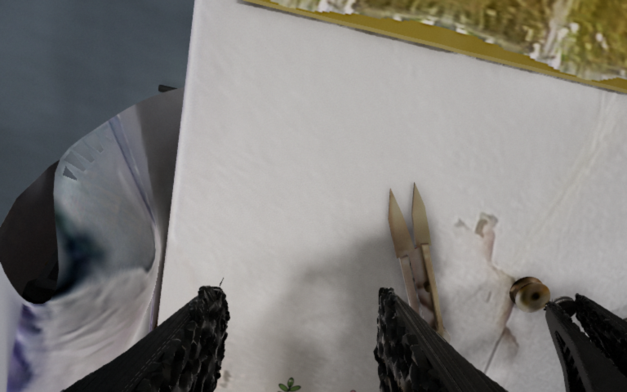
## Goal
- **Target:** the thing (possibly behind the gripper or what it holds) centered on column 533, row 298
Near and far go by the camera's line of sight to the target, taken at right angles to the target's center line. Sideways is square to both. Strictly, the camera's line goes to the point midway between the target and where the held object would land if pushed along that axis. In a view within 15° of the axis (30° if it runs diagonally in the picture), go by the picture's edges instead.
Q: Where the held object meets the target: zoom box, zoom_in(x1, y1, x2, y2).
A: zoom_in(490, 230, 600, 340)
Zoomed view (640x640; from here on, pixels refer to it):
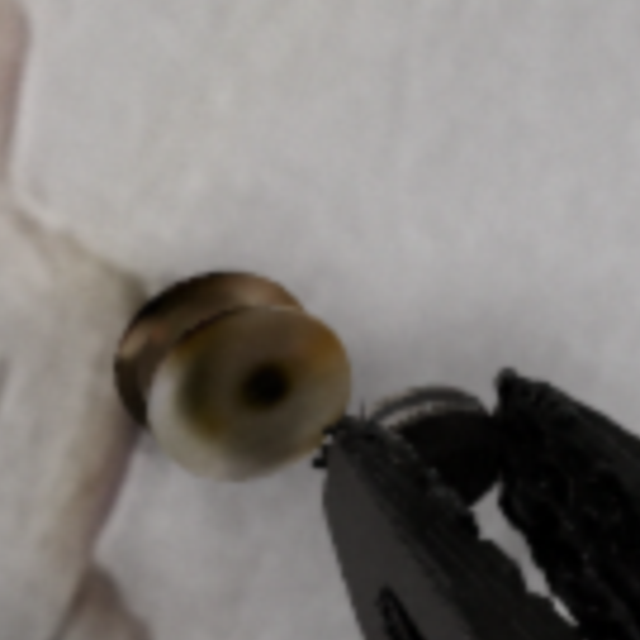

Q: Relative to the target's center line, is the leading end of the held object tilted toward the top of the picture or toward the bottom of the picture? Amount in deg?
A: 5° up

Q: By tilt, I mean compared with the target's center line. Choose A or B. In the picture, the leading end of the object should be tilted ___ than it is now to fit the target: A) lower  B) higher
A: A

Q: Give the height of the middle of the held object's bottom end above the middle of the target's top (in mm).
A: 15.5

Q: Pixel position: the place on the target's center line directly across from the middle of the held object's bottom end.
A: (332, 475)

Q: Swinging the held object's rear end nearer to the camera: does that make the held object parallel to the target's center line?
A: Yes

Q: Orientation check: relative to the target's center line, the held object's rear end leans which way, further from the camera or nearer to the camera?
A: Further

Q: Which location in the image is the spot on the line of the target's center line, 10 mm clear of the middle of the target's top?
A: (302, 446)

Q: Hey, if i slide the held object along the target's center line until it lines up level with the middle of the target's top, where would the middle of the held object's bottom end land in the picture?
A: (322, 364)

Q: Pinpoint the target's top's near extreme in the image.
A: (188, 336)

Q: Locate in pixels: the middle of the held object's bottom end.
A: (408, 442)

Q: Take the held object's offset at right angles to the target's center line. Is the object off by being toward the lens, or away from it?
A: Away from the lens, 2.8 mm.

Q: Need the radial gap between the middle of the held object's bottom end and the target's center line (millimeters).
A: 8.7
